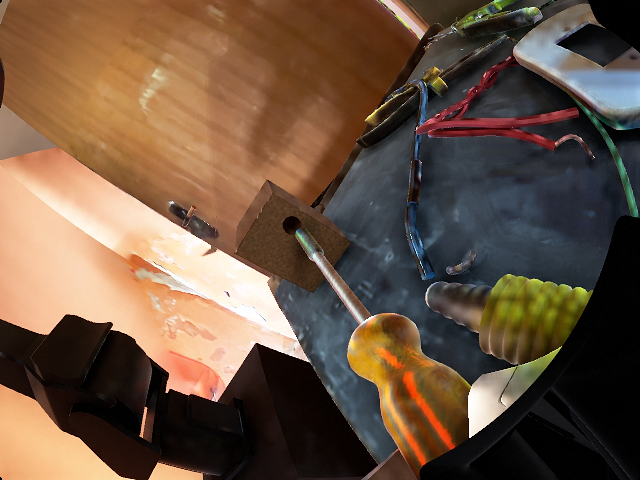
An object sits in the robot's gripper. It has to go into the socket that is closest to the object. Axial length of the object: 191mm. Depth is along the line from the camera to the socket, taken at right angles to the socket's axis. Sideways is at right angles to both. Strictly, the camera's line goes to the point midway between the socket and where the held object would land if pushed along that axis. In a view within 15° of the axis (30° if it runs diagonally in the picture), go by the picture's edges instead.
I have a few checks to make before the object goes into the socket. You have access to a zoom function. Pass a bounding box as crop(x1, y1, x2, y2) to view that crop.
crop(240, 170, 340, 270)
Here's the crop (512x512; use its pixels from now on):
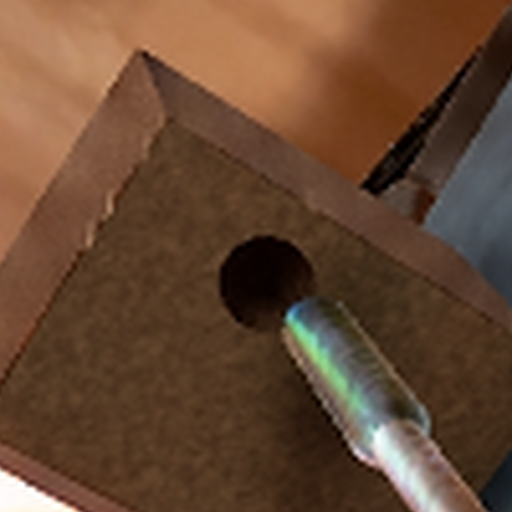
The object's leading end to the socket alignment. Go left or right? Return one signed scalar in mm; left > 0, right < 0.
3.0
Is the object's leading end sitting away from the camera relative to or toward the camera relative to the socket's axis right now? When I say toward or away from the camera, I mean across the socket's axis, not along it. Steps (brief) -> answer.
Leading end at (317, 327), socket at (267, 285)
Gap along the axis ≈ 0.5 mm
Pushed straight in, it lands at (316, 326)
Its miss has a component of 59.1 px away from the camera
Scale that way ≈ 7.46 px/mm
Offset = 59.1 / 7.46 = 7.9 mm
Answer: Away
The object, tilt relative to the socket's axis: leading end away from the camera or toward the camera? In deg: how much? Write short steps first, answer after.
Leading end at (317, 327)
30 mm back along its center line: (388, 429)
If it were straight, that would be at (371, 425)
The difference has a component of 12.8 px away from the camera
At about 8.32 px/mm, that's 12.8 / 8.32 = 1.5 mm
Its rear end leans asin(1.5 / 30) = 3° that way, so its leading end points toward the camera
Answer: Toward, 3°
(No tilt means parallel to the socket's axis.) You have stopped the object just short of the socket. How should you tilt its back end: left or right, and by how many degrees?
Left, 3°
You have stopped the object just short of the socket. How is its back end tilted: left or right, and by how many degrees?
Right, 3°
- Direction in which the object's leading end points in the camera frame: [-0.31, -0.38, 0.87]
